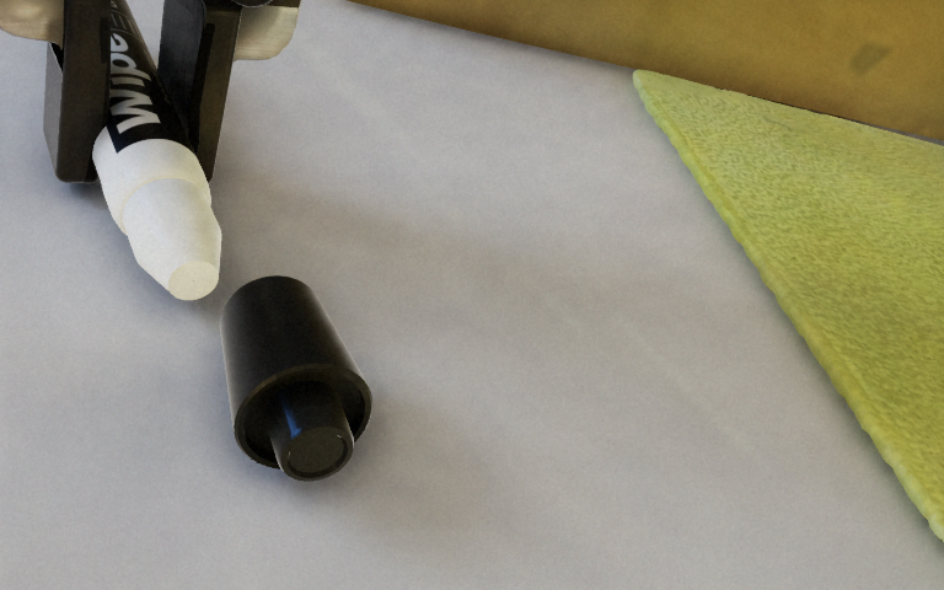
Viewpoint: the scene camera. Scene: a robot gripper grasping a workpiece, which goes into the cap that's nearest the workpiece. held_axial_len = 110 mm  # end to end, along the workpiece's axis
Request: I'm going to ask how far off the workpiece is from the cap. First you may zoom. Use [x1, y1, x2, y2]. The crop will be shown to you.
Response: [0, 90, 360, 450]
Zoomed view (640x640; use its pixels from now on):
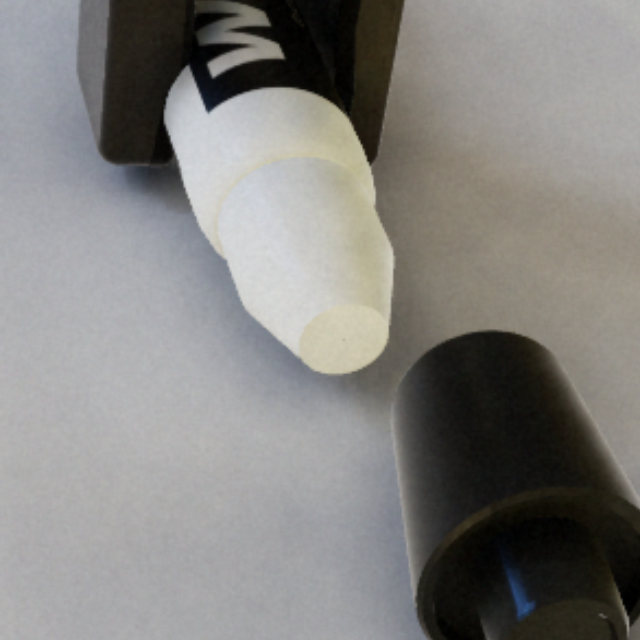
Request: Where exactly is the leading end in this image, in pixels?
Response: (343, 339)
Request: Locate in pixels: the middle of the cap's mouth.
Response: (481, 403)
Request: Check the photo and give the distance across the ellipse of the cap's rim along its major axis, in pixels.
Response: 174 px
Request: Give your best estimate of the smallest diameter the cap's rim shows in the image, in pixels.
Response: 133 px
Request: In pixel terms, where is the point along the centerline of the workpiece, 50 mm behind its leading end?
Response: (228, 50)
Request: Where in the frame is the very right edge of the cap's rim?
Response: (564, 380)
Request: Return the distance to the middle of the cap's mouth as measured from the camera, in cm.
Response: 15.7 cm
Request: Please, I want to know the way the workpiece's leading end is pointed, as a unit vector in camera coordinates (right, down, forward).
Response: [0.43, 0.63, -0.65]
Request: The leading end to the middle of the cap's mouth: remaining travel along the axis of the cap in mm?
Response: 13.2 mm
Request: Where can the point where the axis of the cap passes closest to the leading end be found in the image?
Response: (452, 317)
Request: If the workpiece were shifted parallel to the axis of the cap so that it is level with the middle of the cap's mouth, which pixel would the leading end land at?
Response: (366, 429)
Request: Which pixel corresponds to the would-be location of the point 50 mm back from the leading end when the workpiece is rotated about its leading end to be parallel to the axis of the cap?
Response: (278, 81)
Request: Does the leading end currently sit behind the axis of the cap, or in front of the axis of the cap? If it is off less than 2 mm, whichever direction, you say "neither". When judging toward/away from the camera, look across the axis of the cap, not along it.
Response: neither
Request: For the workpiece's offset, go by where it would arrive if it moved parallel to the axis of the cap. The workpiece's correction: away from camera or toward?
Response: Away from the camera.
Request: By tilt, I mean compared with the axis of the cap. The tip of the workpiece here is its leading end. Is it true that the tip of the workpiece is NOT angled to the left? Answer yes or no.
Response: yes
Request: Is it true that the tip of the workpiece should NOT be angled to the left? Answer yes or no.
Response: no
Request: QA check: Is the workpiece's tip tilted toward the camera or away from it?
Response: The tip is tilted 6.0° away from the camera.
